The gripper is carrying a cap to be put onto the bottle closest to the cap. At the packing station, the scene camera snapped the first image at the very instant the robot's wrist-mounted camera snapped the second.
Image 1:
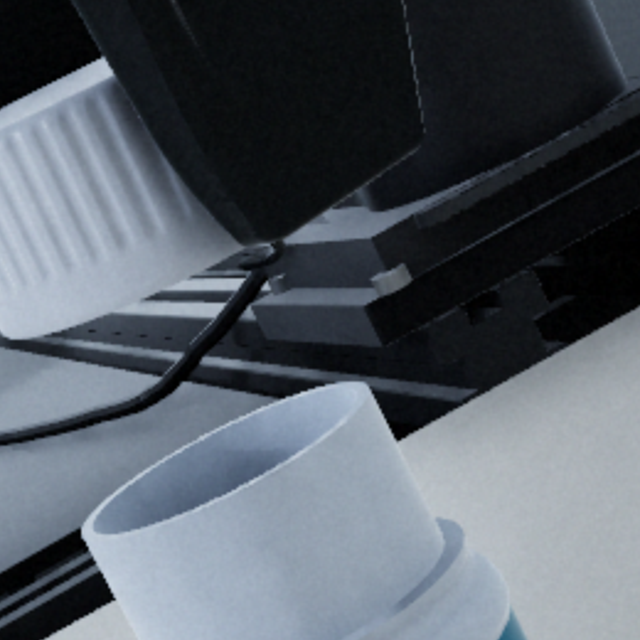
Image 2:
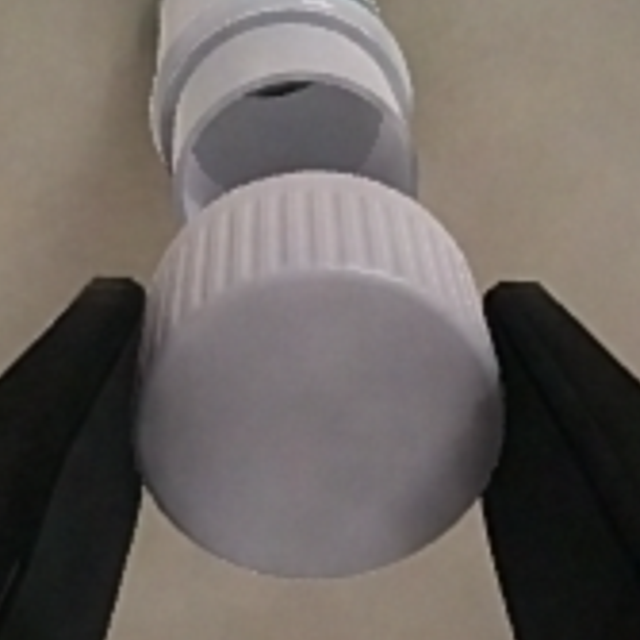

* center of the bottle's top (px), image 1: (223, 459)
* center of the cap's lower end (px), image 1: (170, 251)
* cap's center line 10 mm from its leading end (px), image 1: (124, 155)
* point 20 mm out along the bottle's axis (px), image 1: (126, 273)
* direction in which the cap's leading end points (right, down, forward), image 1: [0.43, 0.86, 0.27]
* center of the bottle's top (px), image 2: (297, 186)
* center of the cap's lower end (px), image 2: (311, 318)
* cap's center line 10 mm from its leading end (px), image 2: (315, 378)
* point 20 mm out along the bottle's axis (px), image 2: (314, 278)
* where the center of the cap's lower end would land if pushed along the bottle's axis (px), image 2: (295, 224)
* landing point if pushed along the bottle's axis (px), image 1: (262, 432)
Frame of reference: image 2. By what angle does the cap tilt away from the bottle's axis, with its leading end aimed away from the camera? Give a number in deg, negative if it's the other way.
1
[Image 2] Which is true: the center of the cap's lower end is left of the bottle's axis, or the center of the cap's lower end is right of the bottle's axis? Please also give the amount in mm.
1.1 mm left
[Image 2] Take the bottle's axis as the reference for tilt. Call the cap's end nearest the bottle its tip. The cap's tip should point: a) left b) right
a
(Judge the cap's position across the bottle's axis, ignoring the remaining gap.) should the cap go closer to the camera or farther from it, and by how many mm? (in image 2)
closer to the camera, 5.1 mm
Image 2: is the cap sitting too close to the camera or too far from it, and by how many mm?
too far from the camera, 5.1 mm
